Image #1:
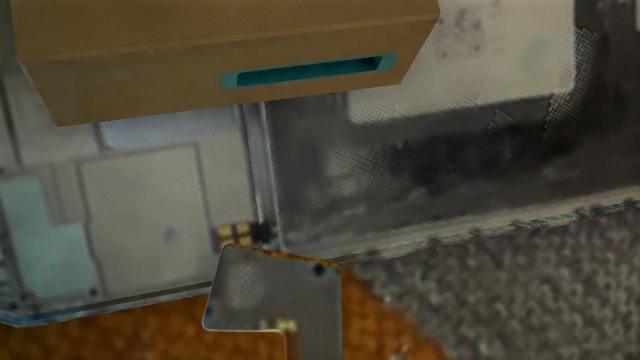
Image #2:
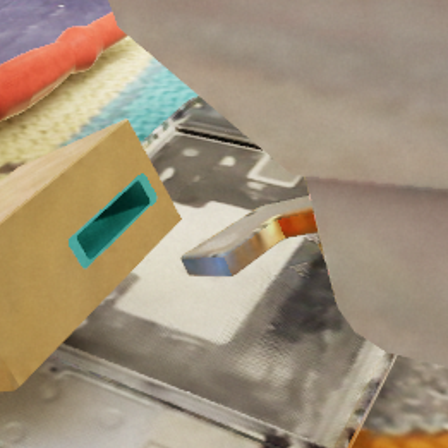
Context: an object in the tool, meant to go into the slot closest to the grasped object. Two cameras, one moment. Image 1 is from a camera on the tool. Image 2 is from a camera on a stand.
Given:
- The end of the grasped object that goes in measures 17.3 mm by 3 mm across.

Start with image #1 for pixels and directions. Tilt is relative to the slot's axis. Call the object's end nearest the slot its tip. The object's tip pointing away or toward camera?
away
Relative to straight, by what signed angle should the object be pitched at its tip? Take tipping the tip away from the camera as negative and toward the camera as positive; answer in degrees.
+4°
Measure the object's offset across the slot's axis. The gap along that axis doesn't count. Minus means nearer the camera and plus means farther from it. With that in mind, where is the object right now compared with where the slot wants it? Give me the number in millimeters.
+4 mm
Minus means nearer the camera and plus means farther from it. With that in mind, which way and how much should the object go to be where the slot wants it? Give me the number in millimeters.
-4 mm
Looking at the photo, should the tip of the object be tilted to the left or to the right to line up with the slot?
To the left.
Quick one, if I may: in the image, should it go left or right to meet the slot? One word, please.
right
